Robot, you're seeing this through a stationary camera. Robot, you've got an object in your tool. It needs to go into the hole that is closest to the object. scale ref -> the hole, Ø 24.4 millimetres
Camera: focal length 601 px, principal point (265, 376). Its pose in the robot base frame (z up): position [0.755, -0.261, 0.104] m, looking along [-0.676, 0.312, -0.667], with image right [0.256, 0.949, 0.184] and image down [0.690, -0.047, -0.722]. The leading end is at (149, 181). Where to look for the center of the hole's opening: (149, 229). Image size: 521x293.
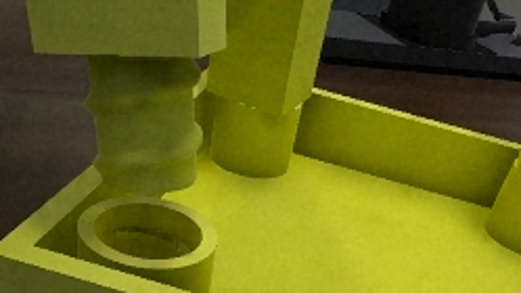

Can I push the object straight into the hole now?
No. Tilt the object's rear end 8.0 deg right and 12.2 deg toward the camera, pivoting on its leading end. Then push it straight in.

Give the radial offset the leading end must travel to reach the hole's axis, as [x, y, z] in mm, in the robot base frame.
[-0.4, 0.6, 0.0]

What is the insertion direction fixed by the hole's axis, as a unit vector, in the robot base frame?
[0.00, 0.00, -1.00]

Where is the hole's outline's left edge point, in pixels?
(93, 224)

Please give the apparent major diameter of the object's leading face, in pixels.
95 px

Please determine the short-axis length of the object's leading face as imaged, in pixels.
24 px

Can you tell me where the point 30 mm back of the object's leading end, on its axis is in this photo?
(136, 22)

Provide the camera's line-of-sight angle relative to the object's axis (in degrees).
76.3 deg

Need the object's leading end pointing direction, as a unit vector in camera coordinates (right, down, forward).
[-0.02, 0.85, 0.52]

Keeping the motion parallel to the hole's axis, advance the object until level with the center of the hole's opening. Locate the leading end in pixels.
(146, 230)
